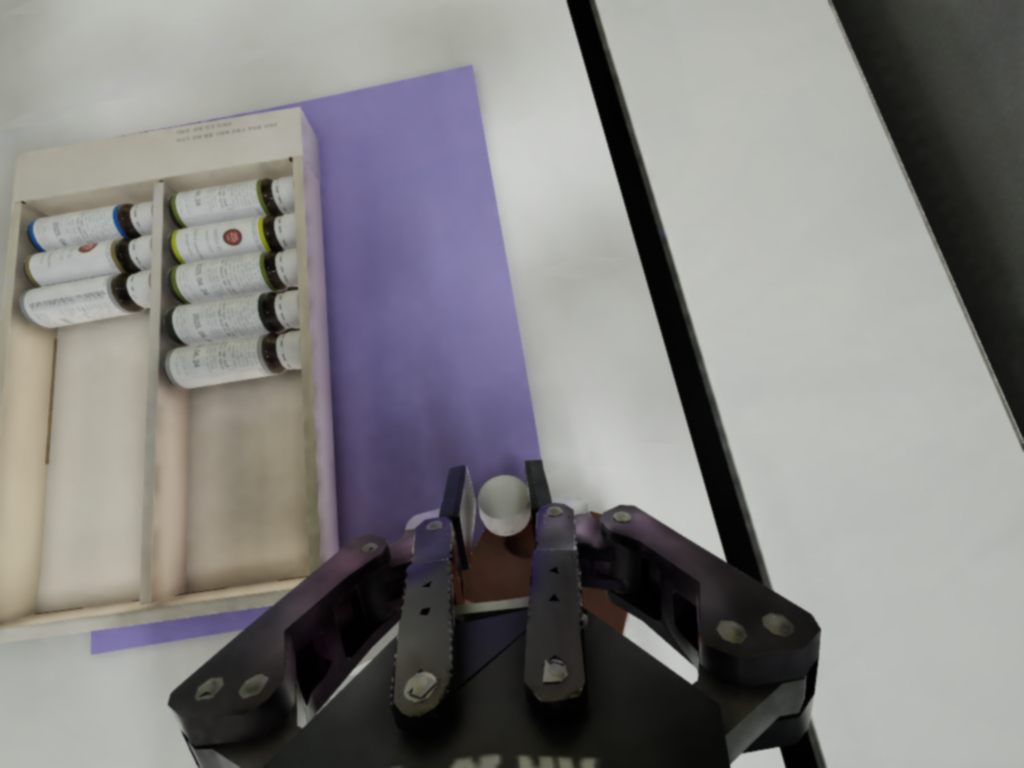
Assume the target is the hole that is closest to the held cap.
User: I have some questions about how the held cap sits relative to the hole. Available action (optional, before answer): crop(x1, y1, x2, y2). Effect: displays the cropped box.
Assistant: crop(440, 470, 580, 610)
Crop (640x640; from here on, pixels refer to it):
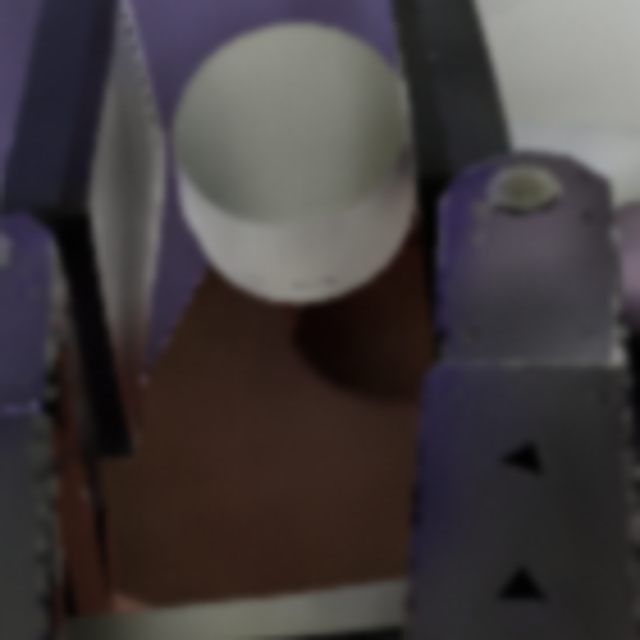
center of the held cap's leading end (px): (303, 200)
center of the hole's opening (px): (403, 293)
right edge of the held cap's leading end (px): (414, 185)
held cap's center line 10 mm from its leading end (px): (294, 141)
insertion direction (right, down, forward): [0.09, 0.81, 0.58]
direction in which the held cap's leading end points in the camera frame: [0.08, 0.73, 0.68]
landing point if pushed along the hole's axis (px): (313, 266)
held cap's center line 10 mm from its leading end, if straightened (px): (293, 129)
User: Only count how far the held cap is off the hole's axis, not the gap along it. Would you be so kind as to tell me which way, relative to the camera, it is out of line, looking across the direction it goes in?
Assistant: Away from the camera
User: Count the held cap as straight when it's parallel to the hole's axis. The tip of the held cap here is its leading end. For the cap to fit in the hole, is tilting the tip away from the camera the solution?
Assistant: No
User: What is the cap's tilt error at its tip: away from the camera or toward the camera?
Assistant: The tip is off by 8° away from the camera.
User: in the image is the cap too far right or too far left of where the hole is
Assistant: too far left
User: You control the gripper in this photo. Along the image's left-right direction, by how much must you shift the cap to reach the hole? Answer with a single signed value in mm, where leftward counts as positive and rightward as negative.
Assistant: -8 mm
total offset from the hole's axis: 9 mm
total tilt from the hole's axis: 8 deg
